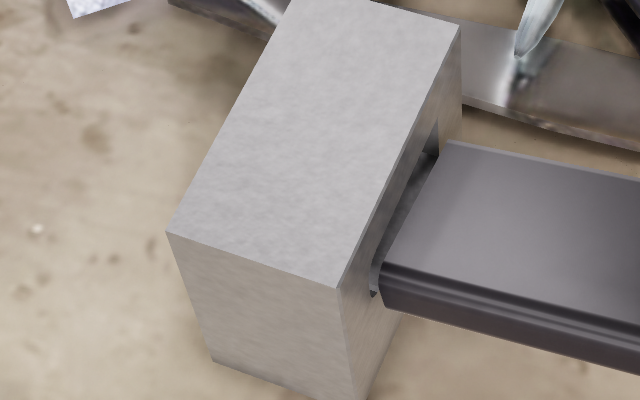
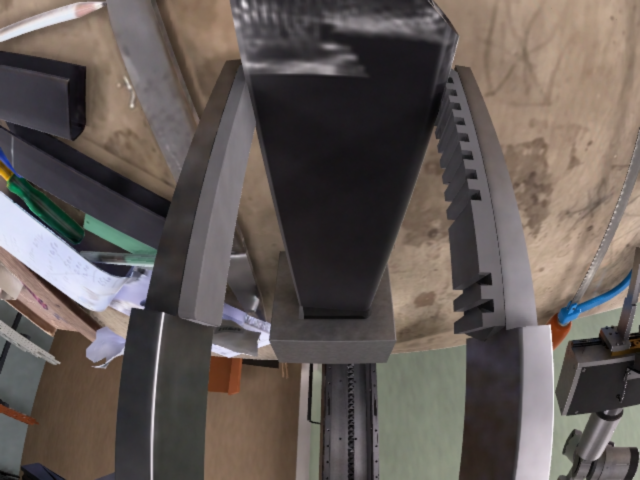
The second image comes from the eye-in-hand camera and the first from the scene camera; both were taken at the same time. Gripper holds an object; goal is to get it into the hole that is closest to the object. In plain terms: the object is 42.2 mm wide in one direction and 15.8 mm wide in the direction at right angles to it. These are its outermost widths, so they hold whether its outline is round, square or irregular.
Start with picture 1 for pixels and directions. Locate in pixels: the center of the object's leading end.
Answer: (418, 227)

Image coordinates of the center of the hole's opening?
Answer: (404, 210)

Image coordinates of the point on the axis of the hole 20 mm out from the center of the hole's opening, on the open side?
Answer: (486, 236)

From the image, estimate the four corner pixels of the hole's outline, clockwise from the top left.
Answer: (437, 116), (439, 157), (371, 305), (366, 269)

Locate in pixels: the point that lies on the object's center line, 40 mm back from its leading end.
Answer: (582, 265)

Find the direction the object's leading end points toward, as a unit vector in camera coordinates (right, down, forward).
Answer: [-0.87, -0.20, 0.44]

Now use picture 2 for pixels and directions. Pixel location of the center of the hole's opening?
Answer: (335, 306)

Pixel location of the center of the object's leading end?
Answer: (336, 296)

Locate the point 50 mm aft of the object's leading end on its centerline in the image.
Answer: (338, 260)

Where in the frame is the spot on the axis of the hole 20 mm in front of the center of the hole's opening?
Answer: (335, 289)

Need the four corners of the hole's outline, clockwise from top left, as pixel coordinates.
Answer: (300, 294), (370, 294), (372, 318), (298, 319)

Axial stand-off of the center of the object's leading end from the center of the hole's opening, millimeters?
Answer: 3.4 mm

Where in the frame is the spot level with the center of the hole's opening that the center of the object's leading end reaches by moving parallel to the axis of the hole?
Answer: (336, 299)

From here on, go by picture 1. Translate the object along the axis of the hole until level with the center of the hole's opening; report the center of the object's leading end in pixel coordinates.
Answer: (405, 222)

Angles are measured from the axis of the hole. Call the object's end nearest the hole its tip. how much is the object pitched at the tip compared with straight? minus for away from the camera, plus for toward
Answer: -10°

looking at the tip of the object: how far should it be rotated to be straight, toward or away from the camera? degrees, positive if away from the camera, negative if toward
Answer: -10°

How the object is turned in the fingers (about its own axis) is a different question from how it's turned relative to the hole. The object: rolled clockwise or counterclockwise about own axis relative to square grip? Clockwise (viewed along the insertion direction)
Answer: clockwise

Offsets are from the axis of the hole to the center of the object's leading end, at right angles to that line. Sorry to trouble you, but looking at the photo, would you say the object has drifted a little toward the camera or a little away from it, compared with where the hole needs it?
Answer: away

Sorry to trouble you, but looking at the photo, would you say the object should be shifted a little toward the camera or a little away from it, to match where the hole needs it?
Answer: toward

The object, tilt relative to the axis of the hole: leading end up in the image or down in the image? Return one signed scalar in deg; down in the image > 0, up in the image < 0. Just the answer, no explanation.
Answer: 4

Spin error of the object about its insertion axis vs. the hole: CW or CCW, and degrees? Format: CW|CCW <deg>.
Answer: CW 4

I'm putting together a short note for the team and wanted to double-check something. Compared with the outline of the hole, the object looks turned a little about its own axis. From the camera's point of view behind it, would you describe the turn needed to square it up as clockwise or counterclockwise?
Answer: Counterclockwise
